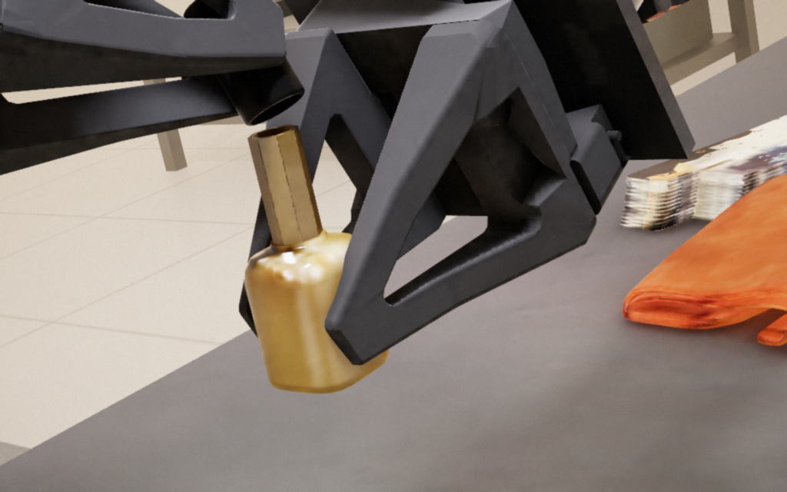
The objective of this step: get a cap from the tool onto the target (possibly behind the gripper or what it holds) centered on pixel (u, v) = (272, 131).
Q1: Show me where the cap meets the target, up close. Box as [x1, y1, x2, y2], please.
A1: [200, 40, 340, 180]
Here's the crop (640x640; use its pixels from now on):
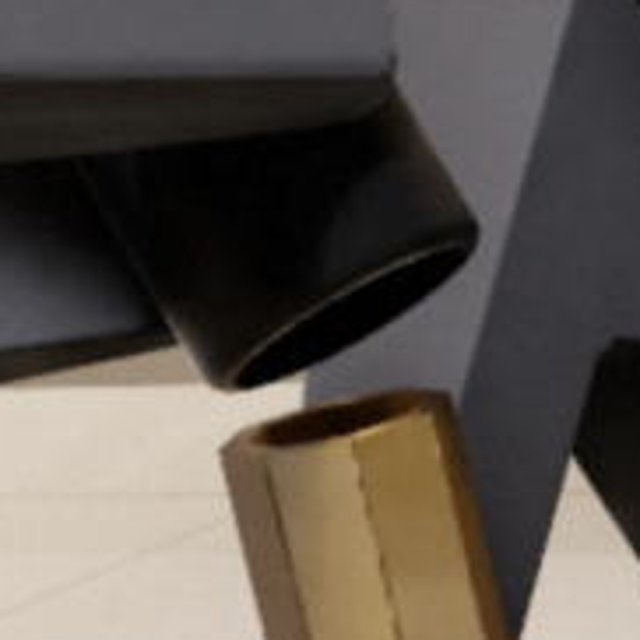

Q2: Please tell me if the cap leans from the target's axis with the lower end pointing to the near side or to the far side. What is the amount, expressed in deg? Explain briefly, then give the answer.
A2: If it were straight, the cap would be seen about 80° from end-on
It's seen about 100° from end-on
Its top leans 100 - 80 = 20° to the far side, so its lower end points to the near side
Answer: Near side, 20°

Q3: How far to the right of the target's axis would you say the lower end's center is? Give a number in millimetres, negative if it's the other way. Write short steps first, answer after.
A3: Lower end at (350, 318), target at (333, 420)
Gap along the axis ≈ 4.7 mm
Pushed straight on, it lands at (371, 410)
Its miss has a component of 39.3 px right
Scale that way ≈ 20.11 px/mm
Offset = 39.3 / 20.11 = 2.0 mm
Answer: +2.0

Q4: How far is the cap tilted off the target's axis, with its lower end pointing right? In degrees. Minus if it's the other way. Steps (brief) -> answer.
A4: Lower end at (350, 318)
10 mm back along its center line: (249, 146)
If it were straight, that would be at (305, 122)
The difference has a component of 59.2 px left
At about 20.25 px/mm, that's 59.2 / 20.25 = 2.9 mm
Its top leans asin(2.9 / 10) = 17° that way, so its lower end points right
Answer: +17
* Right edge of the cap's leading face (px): (488, 240)
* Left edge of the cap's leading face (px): (212, 397)
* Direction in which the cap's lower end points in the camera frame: [0.51, 0.86, -0.06]
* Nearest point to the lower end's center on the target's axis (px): (312, 328)
